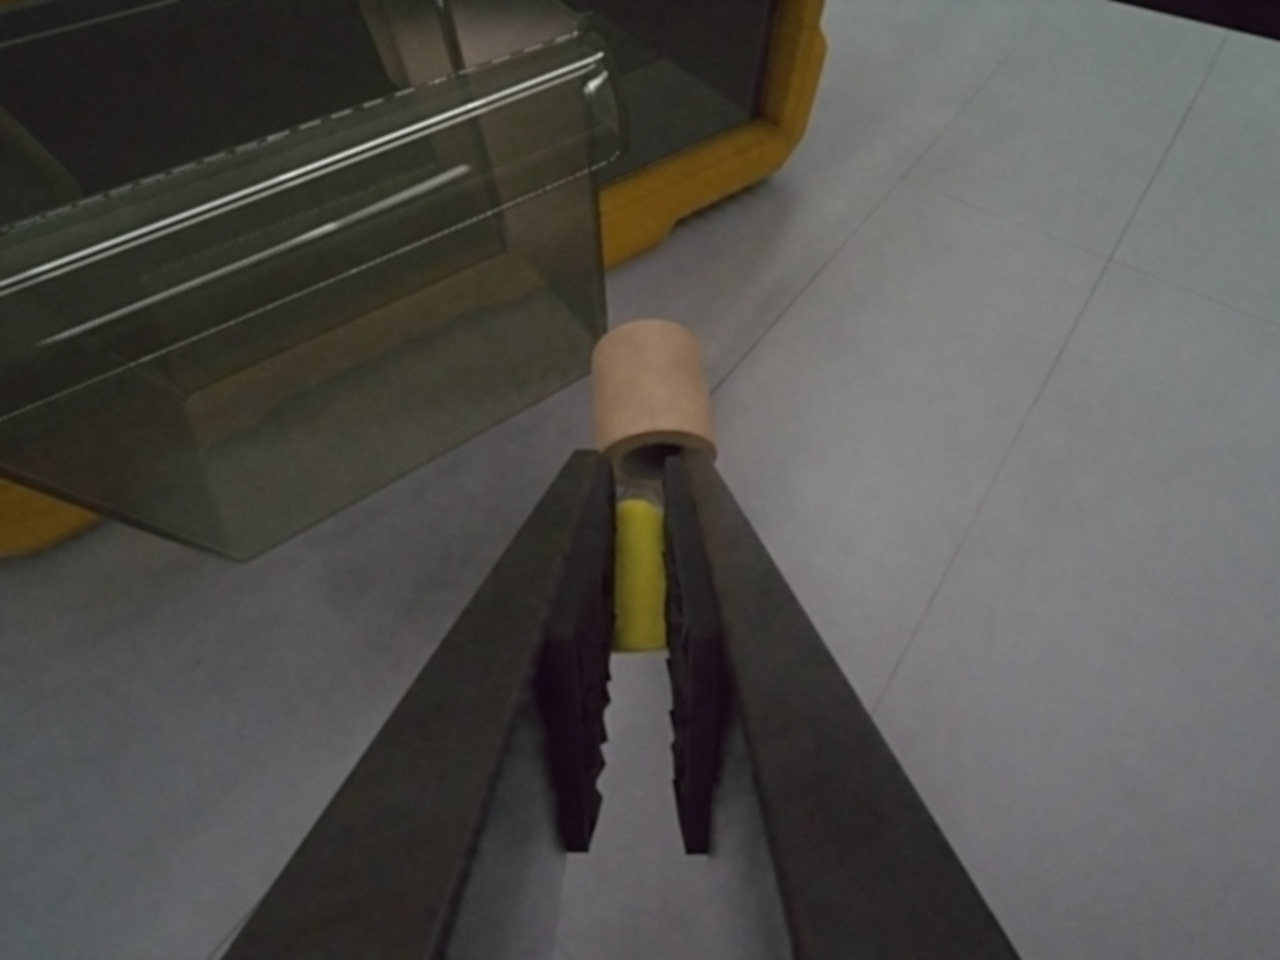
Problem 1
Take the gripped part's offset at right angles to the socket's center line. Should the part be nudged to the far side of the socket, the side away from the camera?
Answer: No
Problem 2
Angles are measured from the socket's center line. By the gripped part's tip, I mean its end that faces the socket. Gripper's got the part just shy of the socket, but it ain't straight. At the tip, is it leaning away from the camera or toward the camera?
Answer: Toward
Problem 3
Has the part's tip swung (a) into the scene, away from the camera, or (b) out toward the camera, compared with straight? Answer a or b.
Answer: b
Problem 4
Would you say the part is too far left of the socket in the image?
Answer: Yes
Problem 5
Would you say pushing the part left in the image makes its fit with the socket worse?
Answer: Yes
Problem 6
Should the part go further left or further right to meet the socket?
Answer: right
